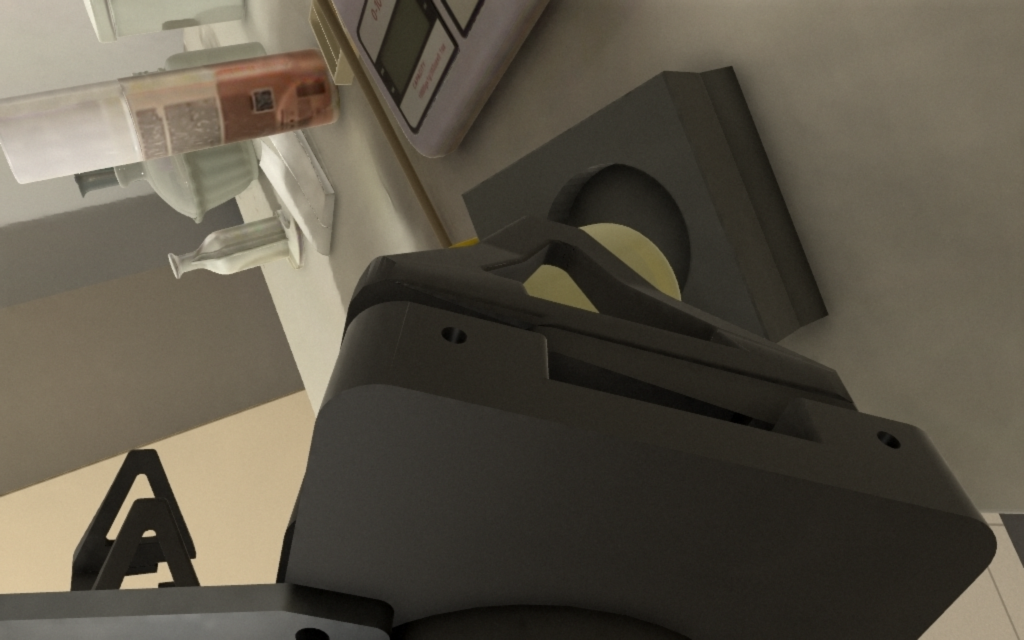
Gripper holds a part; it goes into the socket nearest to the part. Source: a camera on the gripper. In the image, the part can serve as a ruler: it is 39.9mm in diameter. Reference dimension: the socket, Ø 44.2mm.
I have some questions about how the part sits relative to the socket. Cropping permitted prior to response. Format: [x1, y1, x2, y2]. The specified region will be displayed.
[430, 80, 820, 470]
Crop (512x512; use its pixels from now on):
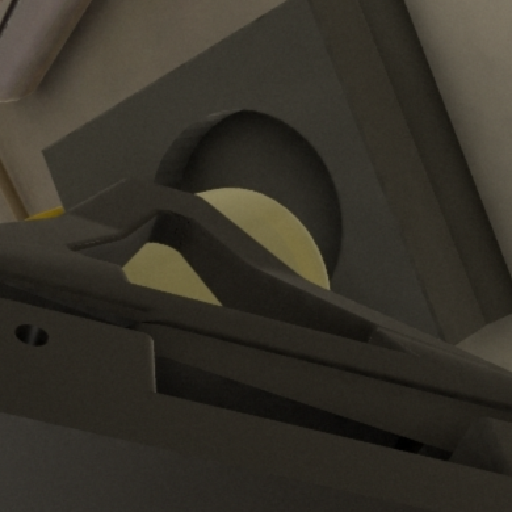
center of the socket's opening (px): [239, 222]
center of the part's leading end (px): [244, 288]
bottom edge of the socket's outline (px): [273, 328]
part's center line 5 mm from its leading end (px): [229, 294]
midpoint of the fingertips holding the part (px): [124, 297]
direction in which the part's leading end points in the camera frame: [0.67, -0.23, 0.70]
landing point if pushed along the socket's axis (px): [260, 282]

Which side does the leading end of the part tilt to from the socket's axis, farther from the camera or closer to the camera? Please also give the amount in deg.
closer, 3.5 degrees

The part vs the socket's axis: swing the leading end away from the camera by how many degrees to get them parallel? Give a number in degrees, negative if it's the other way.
3.5
